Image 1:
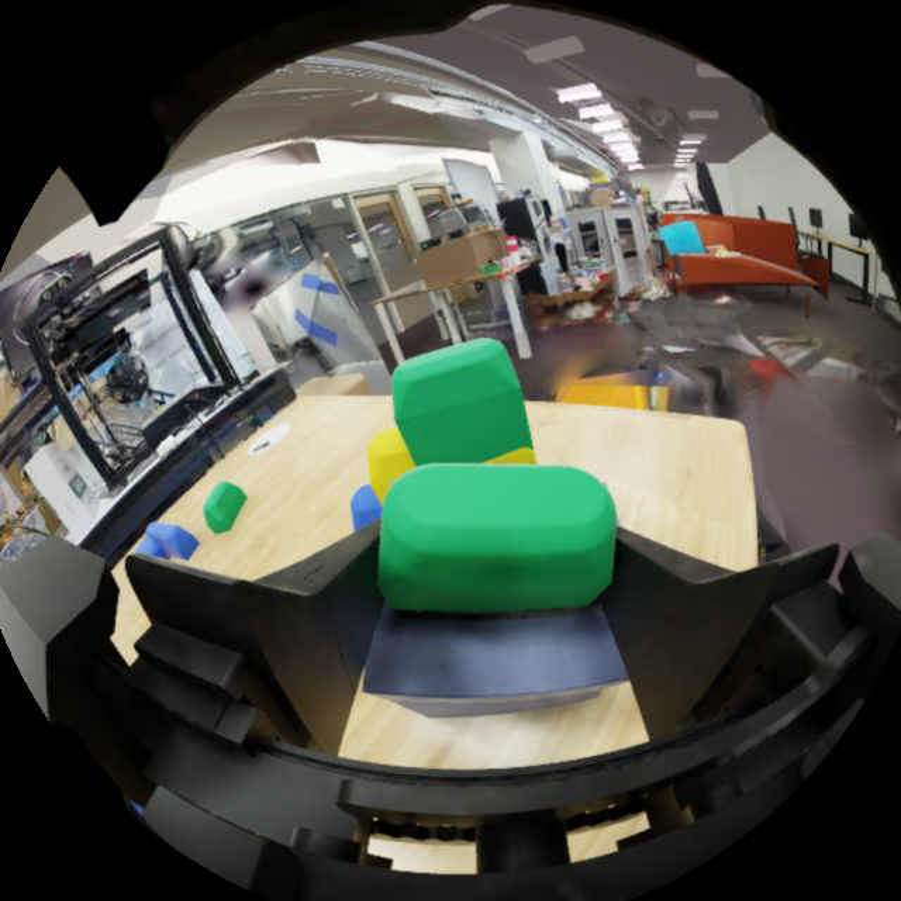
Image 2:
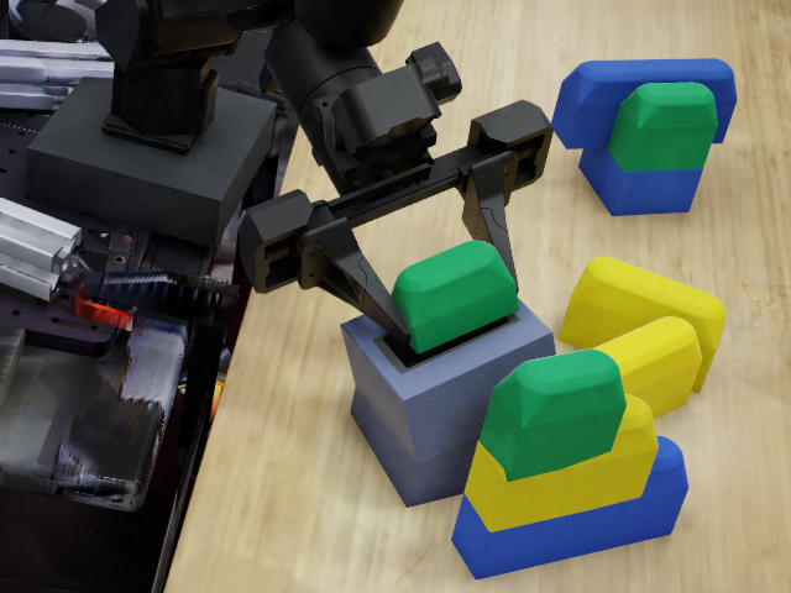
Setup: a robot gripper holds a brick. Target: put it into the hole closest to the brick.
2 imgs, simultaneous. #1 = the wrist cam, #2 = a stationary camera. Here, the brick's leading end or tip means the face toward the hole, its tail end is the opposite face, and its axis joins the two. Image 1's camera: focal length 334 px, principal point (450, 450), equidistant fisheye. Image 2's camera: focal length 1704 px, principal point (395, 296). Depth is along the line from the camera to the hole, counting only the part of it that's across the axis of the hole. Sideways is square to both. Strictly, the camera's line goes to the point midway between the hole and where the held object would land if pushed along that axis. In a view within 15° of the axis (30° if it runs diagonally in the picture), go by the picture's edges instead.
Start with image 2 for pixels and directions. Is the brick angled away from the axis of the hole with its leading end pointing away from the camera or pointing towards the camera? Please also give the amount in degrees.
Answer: 1 degree towards
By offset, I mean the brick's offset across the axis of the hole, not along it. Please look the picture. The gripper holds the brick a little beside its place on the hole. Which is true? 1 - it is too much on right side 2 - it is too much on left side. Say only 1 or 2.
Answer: 1
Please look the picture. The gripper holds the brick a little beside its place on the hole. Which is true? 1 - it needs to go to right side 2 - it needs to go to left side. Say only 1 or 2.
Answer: 2
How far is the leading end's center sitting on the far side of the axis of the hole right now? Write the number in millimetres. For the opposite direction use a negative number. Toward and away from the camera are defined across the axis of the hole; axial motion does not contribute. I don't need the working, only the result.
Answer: +3.8
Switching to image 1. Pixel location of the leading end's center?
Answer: (490, 566)
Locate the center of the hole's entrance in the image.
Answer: (513, 567)
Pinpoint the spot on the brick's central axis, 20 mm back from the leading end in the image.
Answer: (497, 536)
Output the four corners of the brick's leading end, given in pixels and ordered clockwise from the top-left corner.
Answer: (399, 523), (574, 524), (590, 605), (388, 608)
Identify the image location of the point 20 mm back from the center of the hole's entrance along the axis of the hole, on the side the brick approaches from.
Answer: (523, 538)
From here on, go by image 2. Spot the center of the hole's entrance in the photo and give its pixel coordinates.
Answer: (445, 329)
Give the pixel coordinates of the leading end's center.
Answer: (456, 318)
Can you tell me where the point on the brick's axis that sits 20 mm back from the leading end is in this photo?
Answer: (451, 289)
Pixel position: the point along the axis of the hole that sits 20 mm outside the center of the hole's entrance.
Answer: (439, 302)
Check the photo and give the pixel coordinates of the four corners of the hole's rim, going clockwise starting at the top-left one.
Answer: (381, 338), (482, 292), (510, 321), (407, 368)
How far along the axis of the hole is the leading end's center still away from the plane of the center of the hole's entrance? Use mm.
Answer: 3.6 mm
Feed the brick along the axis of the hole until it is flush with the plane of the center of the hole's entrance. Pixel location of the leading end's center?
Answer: (457, 323)
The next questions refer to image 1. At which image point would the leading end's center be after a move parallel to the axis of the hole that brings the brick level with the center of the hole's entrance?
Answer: (489, 570)
